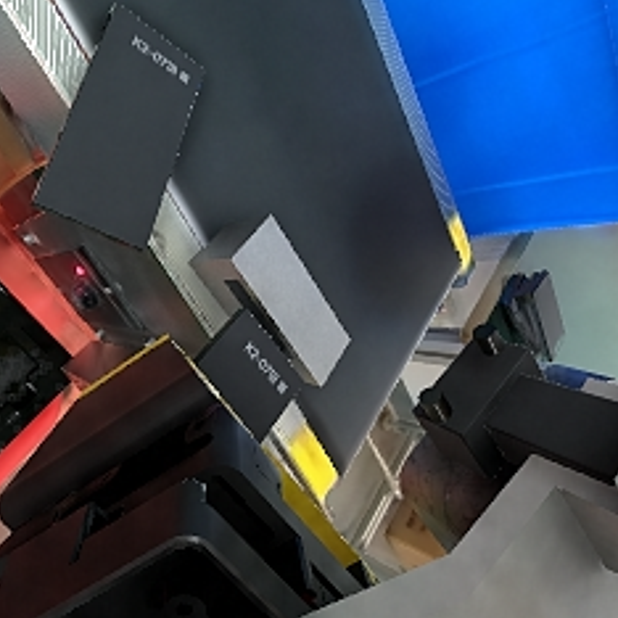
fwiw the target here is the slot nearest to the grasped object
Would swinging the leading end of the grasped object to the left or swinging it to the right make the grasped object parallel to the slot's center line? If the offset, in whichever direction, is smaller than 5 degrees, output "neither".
neither
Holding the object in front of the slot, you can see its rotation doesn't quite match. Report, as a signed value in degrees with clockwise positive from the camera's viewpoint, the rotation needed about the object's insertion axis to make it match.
+6 degrees
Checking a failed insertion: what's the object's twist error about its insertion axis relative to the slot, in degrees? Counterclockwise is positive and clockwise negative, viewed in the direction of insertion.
6°
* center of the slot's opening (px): (260, 321)
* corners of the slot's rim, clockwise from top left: (222, 279), (238, 279), (295, 360), (279, 357)
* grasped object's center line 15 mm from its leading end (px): (252, 371)
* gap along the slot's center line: 5 mm
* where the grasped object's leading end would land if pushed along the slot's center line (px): (279, 335)
